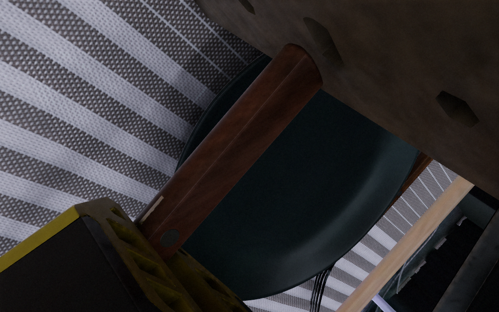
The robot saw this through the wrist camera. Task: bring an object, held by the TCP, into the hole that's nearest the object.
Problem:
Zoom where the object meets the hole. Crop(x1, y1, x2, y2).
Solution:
crop(150, 0, 370, 220)
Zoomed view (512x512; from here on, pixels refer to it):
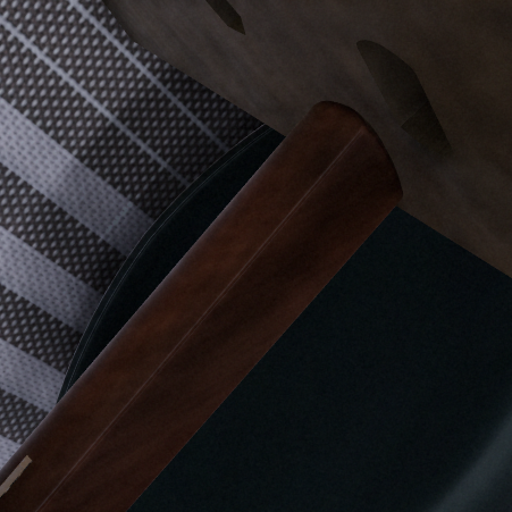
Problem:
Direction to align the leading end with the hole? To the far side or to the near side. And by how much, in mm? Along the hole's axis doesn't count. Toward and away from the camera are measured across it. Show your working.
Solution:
Leading end at [370, 137], hole at [405, 99]
Gap along the axis ≈ 3.7 mm
Pushed straight in, it lands at [392, 116]
Its miss has a component of 21.1 px to the far side
Scale that way ≈ 2.67 px/mm
Offset = 21.1 / 2.67 = 7.9 mm
Answer: near side, 7.9 mm
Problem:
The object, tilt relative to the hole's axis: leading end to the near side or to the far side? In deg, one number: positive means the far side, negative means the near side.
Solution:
6
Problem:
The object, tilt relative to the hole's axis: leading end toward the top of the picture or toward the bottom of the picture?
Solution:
up
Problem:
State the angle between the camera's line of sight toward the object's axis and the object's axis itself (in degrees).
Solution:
69°
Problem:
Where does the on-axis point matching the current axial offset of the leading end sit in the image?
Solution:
[382, 122]
